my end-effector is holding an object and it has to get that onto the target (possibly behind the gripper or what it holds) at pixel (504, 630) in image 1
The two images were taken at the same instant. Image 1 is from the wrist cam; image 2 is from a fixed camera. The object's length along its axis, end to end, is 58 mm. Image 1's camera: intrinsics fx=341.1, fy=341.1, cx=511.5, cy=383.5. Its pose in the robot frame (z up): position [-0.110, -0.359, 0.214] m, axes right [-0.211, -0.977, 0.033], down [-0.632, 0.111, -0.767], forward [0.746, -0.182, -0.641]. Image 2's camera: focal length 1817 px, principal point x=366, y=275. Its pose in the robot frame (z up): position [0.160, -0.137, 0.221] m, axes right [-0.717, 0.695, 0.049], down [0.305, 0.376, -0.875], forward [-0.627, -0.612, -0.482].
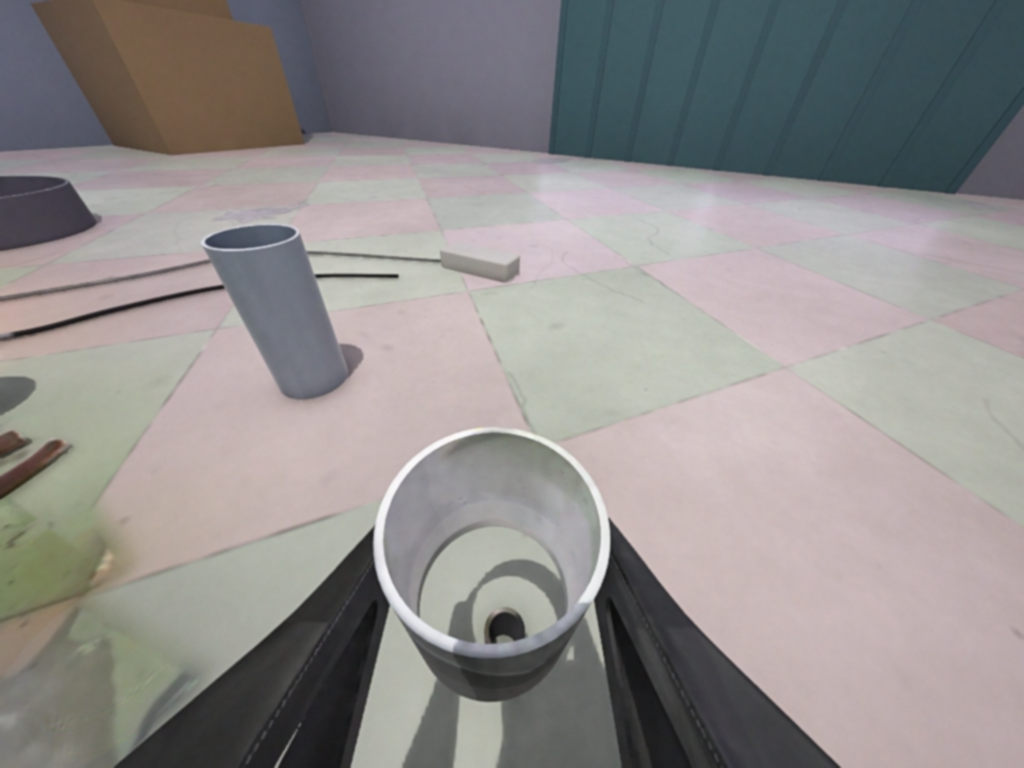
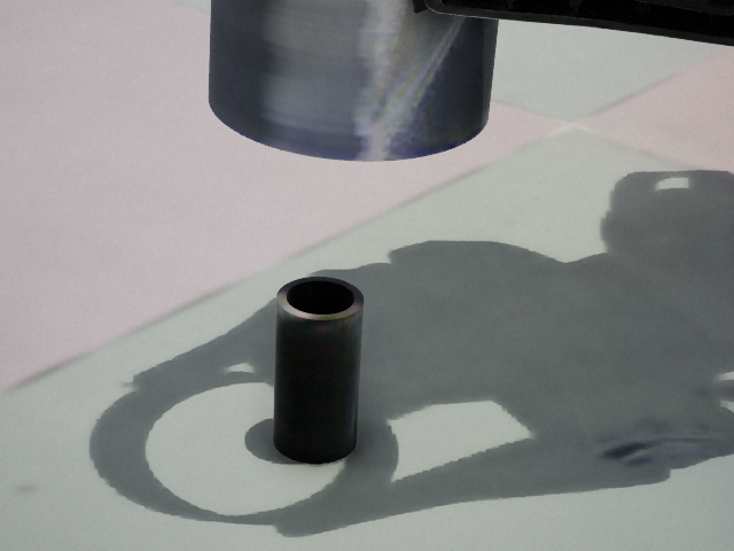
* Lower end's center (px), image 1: x=493, y=596
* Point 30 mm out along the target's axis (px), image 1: x=506, y=606
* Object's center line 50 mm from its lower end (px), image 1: x=493, y=529
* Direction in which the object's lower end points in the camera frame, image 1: [-0.04, 0.75, 0.66]
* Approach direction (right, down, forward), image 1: [-0.03, 0.77, 0.64]
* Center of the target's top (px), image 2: x=320, y=296
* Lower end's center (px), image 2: x=348, y=104
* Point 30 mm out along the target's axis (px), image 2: x=325, y=164
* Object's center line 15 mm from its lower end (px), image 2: x=353, y=30
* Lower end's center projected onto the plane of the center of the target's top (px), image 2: x=339, y=305
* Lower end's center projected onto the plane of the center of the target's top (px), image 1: x=493, y=634
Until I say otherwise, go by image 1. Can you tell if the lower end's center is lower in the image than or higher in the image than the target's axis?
Lower
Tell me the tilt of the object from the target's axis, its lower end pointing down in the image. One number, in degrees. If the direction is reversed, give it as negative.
-1
